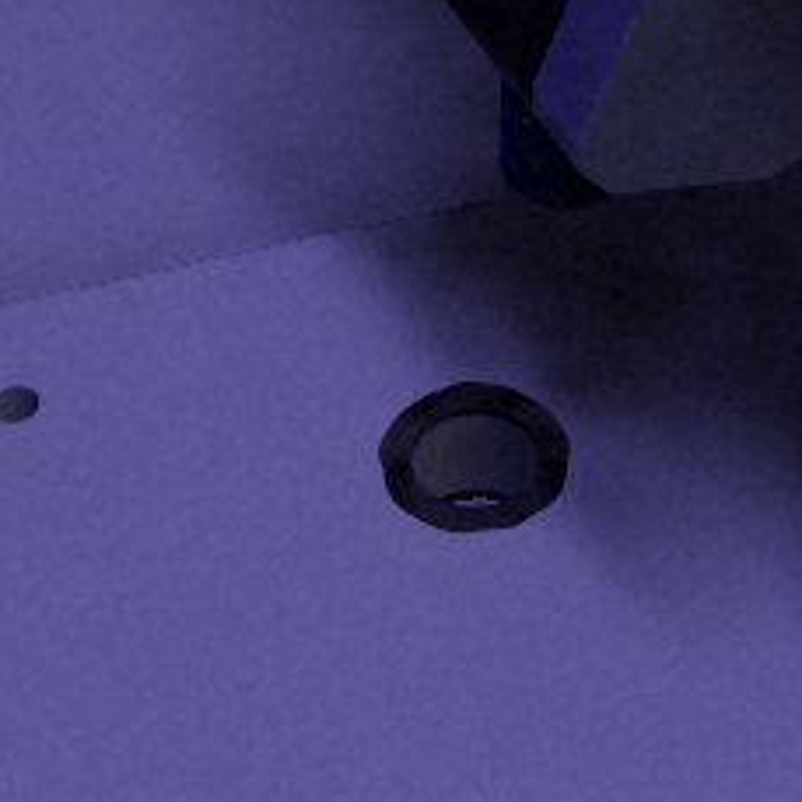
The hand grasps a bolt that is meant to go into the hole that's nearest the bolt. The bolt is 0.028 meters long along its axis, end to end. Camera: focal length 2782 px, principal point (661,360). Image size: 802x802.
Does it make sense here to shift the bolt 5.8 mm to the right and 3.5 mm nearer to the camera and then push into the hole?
Not yet. That move goes the wrong way. Move the bolt 5.8 mm to the left and 3.5 mm nearer to the camera. Then guide it straight in.
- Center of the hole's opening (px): (475,456)
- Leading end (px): (561,167)
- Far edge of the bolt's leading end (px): (560,122)
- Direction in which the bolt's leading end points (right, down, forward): [-0.07, 0.66, 0.75]
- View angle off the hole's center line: 40.6 degrees
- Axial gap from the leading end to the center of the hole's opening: 23.7 mm
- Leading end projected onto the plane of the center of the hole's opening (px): (559,417)
